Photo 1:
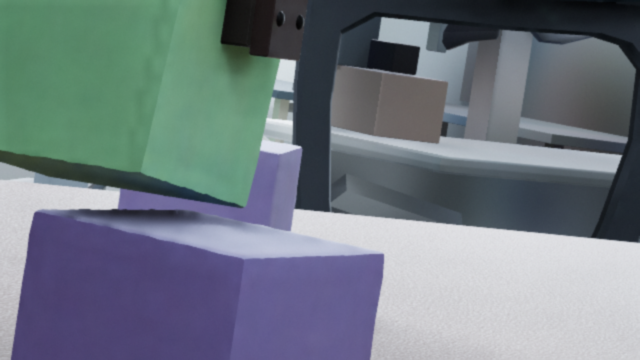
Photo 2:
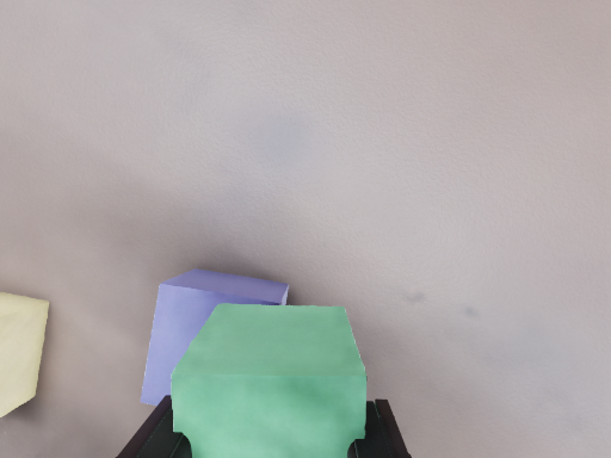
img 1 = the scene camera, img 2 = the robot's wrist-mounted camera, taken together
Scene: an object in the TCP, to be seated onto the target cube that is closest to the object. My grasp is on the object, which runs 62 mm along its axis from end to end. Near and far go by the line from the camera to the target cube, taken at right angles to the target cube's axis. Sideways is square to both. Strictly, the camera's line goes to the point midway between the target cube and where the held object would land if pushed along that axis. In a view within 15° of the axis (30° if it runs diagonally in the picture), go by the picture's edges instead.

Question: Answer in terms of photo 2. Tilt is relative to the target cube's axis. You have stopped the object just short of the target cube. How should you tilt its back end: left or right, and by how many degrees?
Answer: Left, 5°
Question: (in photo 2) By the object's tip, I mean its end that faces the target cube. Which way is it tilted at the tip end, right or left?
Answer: left
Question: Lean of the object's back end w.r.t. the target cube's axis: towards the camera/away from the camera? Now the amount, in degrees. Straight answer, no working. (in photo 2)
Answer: away, 7 degrees
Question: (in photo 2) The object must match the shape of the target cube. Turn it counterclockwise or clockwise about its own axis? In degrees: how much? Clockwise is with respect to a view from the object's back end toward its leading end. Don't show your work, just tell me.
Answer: clockwise, 9 degrees
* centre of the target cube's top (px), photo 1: (212, 230)
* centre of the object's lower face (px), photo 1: (91, 176)
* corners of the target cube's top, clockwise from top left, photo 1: (30, 207), (185, 209), (387, 251), (244, 255)
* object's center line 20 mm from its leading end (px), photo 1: (107, 94)
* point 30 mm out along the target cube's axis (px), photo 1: (231, 101)
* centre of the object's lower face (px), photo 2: (281, 364)
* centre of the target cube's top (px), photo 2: (209, 353)
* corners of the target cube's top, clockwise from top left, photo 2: (158, 281), (281, 302), (260, 425), (138, 403)
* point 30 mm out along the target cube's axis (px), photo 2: (191, 378)
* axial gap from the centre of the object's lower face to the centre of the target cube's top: 6.7 mm
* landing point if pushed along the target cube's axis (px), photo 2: (282, 359)
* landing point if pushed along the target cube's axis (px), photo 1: (87, 204)
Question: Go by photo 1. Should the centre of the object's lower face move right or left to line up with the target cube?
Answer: right
